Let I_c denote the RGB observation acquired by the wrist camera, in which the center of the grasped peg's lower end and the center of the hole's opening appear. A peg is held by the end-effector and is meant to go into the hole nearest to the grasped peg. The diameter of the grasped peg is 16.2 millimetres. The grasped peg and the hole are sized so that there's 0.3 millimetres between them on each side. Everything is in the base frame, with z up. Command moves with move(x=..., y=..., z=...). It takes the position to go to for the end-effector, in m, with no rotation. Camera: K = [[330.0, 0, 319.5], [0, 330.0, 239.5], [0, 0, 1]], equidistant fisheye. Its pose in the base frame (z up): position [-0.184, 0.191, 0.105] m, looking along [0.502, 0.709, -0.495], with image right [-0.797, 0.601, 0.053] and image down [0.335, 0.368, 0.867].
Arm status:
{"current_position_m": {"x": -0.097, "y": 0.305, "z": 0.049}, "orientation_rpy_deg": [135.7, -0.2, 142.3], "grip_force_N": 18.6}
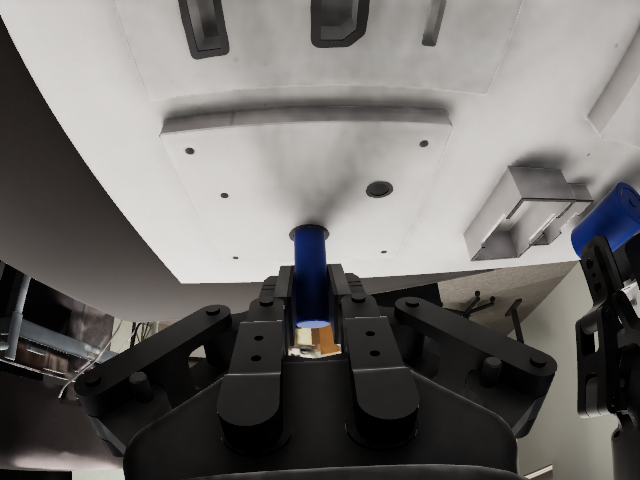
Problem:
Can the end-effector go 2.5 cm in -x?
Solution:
move(x=-0.122, y=0.305, z=0.049)
